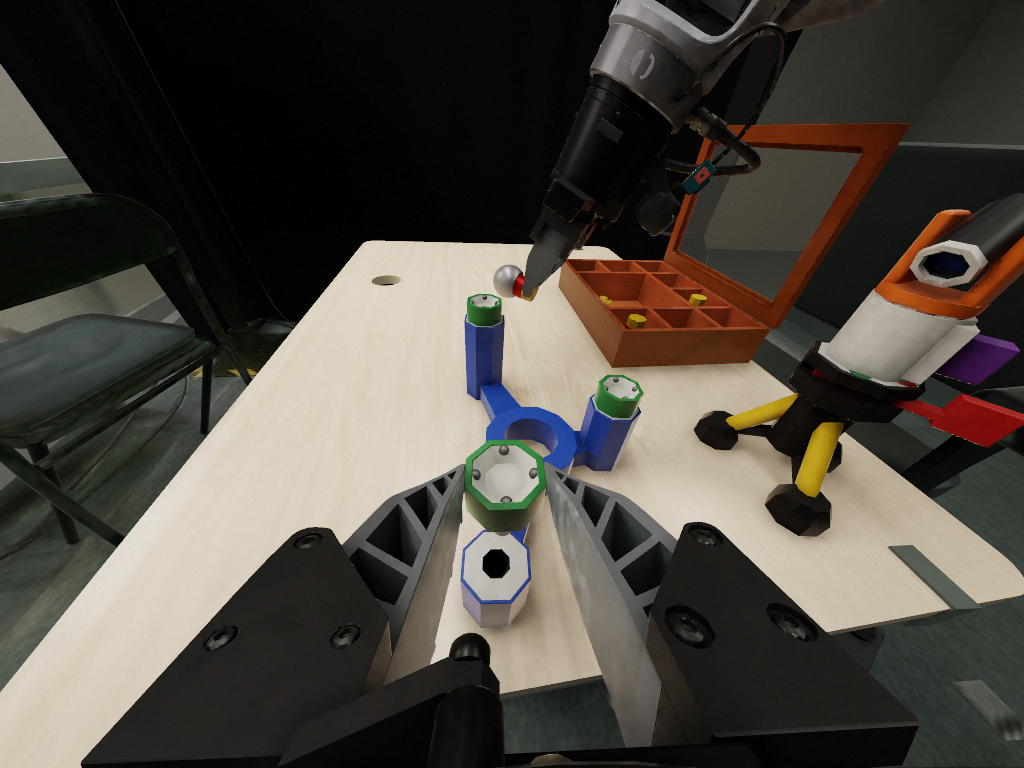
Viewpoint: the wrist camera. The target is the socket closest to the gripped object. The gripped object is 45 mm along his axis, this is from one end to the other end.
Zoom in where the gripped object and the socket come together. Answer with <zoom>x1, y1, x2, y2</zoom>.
<zoom>410, 440, 570, 600</zoom>
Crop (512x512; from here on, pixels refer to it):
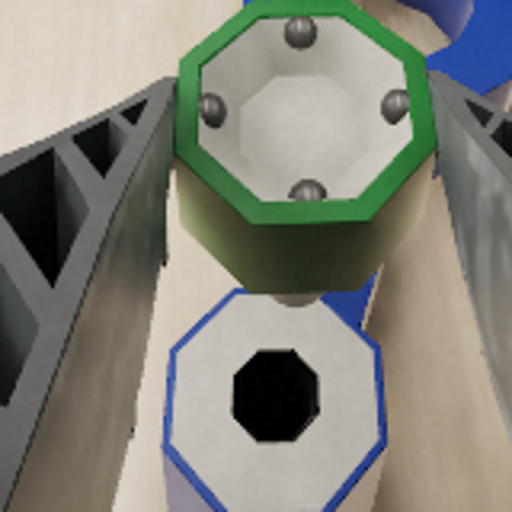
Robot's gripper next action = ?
Tilt the gripped object's tail end 2.4° further from the camera, pivoting on its leading end. Shift the gripped object 1.7 mm to the left and 3.8 mm nearer to the camera. Then guide it straight in.
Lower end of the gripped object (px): [295, 274]
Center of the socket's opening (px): [275, 394]
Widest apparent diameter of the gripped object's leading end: 72 px
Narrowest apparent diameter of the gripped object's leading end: 71 px
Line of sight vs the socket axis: 21.3°
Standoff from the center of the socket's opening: 32.7 mm
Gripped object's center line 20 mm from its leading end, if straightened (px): [301, 201]
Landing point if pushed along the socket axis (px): [287, 371]
